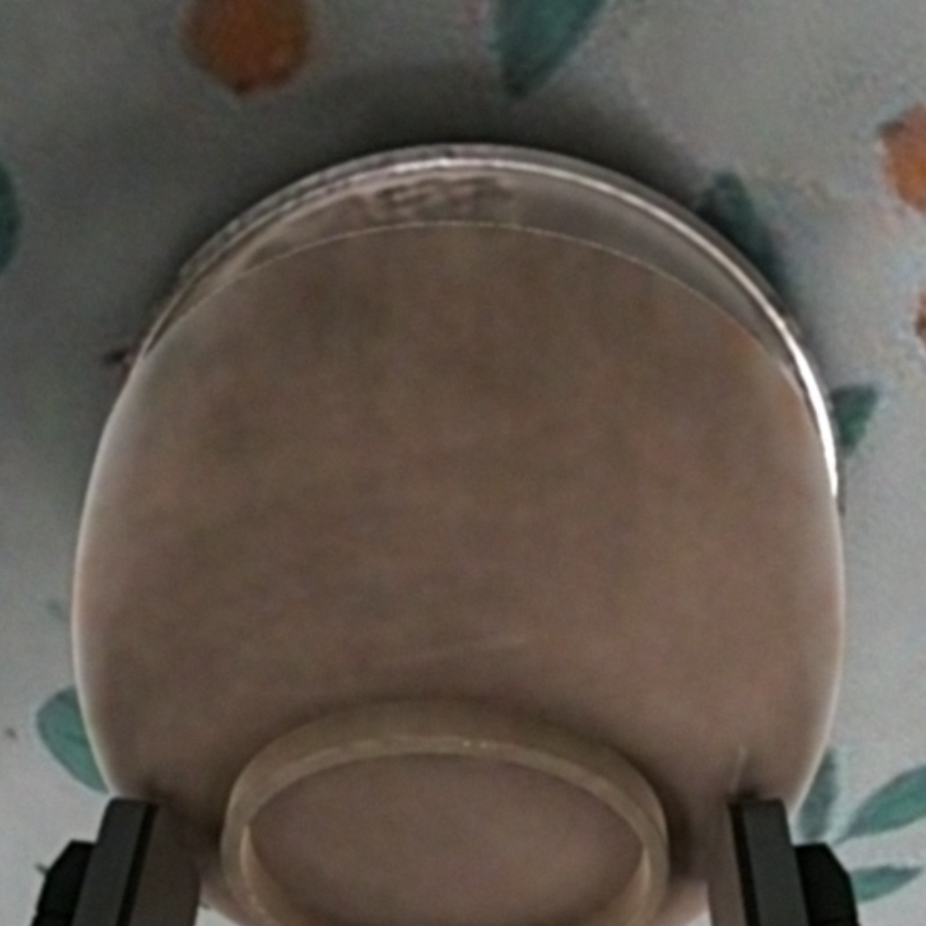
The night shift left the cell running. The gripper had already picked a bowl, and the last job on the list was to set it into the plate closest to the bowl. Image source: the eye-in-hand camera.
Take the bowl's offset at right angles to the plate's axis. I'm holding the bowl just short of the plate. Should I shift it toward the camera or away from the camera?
I should shift it away from the camera.
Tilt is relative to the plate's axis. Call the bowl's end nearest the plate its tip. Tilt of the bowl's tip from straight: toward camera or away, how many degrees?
Toward, 13°
